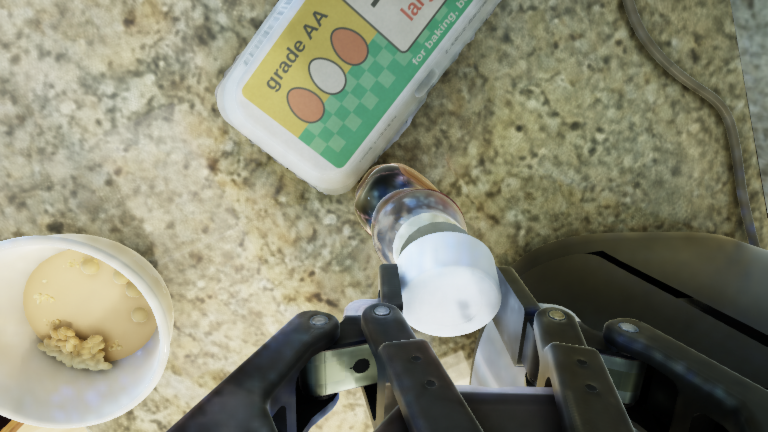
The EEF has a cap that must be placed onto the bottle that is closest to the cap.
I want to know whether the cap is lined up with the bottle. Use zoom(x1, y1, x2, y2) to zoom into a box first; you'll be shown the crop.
zoom(380, 190, 530, 340)
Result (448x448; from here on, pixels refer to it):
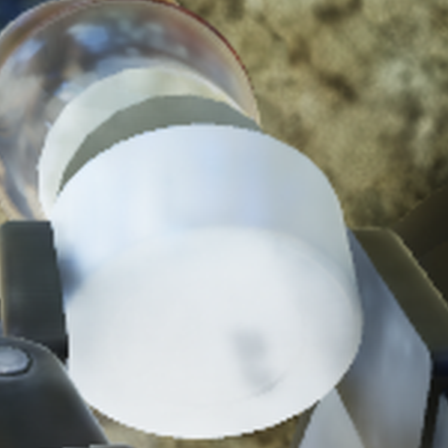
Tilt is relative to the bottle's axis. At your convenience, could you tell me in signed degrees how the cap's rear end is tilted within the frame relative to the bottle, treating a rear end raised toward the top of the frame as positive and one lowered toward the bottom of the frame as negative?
-20°
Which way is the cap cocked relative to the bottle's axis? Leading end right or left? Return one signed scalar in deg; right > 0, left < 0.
8
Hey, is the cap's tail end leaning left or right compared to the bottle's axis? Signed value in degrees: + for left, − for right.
8
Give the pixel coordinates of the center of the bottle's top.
(171, 209)
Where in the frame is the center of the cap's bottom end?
(192, 240)
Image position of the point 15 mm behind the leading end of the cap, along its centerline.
(204, 319)
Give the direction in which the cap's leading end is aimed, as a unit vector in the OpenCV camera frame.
[0.02, -0.57, 0.82]
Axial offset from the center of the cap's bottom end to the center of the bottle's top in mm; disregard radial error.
11 mm
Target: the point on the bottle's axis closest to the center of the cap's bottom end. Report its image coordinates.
(191, 237)
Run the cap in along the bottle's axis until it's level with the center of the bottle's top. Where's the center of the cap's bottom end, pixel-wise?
(173, 212)
